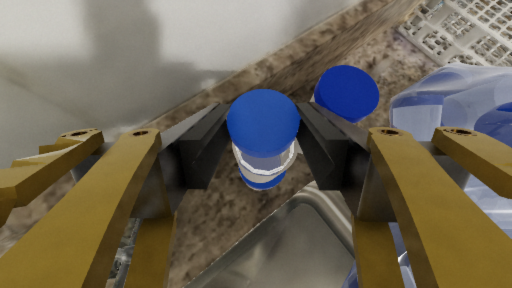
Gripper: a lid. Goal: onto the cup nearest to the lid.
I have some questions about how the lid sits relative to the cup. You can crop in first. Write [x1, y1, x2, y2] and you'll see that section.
[180, 30, 340, 190]
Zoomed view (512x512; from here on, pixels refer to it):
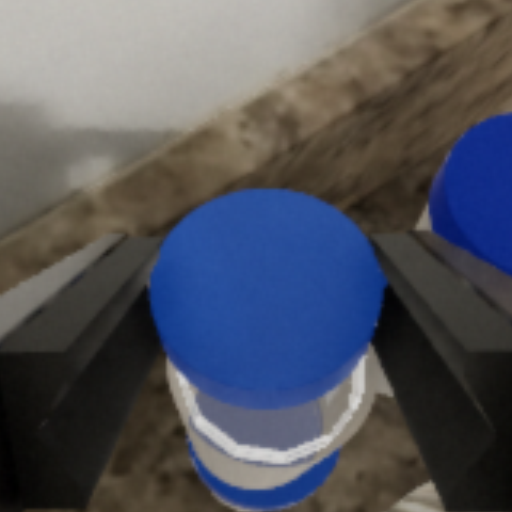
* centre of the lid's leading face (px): [265, 306]
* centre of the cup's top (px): [272, 364]
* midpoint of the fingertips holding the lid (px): [266, 281]
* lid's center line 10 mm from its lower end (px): [265, 281]
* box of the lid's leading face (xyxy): [156, 217, 374, 409]
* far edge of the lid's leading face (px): [287, 218]
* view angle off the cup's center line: 19.2°
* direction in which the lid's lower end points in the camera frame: [0.03, 0.40, 0.92]
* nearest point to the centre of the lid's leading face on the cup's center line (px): [274, 358]
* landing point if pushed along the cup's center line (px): [263, 312]
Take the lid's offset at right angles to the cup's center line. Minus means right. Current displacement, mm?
4.4 mm
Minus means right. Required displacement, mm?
-4.4 mm
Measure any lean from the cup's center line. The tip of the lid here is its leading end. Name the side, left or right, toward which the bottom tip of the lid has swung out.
right
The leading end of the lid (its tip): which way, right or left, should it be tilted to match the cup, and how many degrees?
Left, 5.5°
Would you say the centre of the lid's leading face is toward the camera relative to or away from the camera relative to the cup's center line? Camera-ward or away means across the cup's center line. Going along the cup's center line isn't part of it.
away
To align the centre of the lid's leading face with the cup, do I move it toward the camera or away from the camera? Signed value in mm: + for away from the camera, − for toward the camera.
-10.8
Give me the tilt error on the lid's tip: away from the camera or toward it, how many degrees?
Toward the camera, 4.0°
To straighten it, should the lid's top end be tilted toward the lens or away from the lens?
Toward the lens, 4.0 degrees.
